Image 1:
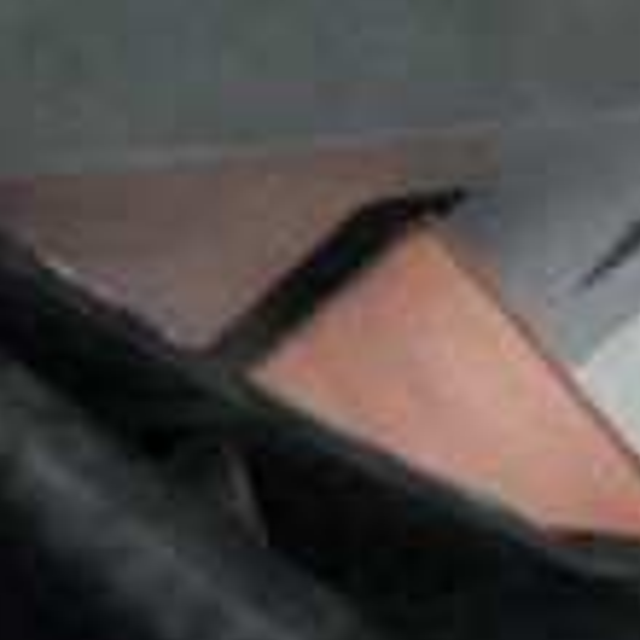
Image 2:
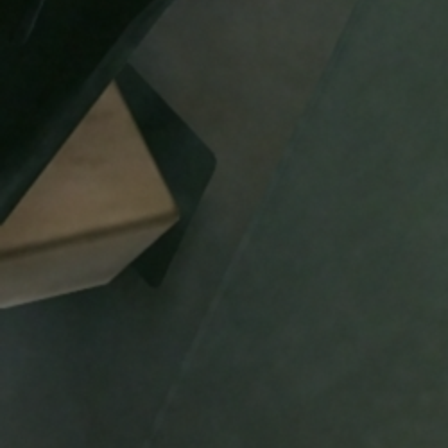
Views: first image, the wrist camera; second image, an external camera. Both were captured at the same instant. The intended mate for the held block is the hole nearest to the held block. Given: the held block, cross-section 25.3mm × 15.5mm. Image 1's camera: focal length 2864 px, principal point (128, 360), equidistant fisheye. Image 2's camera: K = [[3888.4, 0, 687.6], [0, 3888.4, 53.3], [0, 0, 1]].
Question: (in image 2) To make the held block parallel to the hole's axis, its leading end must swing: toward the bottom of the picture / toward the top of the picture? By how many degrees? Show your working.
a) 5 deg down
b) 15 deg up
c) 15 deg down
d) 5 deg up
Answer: Leading end at (97, 149)
10 mm back along its center line: (25, 163)
If it were straight, that would be at (24, 155)
The difference has a component of 8.2 px toward the bottom of the picture
At about 9.55 px/mm, that's 8.2 / 9.55 = 0.9 mm
Its back end leans asin(0.9 / 10) = 5° that way, so its leading end points toward the top of the picture
Answer: a
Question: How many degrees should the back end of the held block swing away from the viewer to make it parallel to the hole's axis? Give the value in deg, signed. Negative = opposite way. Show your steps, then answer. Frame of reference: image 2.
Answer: Leading end at (97, 149)
10 mm back along its center line: (25, 163)
If it were straight, that would be at (24, 155)
The difference has a component of 0.0 px toward the viewer
At about 6.19 px/mm, that's 0.0 / 6.19 = 0.0 mm
Its back end leans asin(0.0 / 10) = 0° that way
Answer: 0
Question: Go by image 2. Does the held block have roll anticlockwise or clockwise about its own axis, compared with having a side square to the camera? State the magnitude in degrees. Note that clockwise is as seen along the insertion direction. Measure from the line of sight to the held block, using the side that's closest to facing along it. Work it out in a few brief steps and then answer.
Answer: Across its leading end, its midline runs from (47, 48) to (148, 251)
Square to the camera, that would run from (73, 33) to (121, 265)
So it's rolled about 22° anticlockwise
Answer: 22 deg anticlockwise
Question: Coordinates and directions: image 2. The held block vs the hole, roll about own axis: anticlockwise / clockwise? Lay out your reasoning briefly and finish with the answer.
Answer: Across its leading end, its midline runs from (47, 48) to (148, 251)
Matched to the hole, that would run from (27, 79) to (169, 221)
So it's rolled about 23° clockwise
Answer: Clockwise
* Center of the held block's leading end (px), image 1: (311, 335)
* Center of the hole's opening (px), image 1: (295, 310)
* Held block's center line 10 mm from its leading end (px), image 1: (397, 437)
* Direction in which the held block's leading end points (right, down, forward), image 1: [-0.62, -0.75, 0.22]
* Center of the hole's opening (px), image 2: (114, 147)
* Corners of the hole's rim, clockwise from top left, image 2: (72, 3), (219, 159), (156, 293), (14, 136)
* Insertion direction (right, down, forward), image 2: [0.65, -0.05, 0.76]
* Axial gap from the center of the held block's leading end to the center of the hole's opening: 2.2 mm
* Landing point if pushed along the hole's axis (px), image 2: (112, 147)
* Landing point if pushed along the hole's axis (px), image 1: (294, 311)
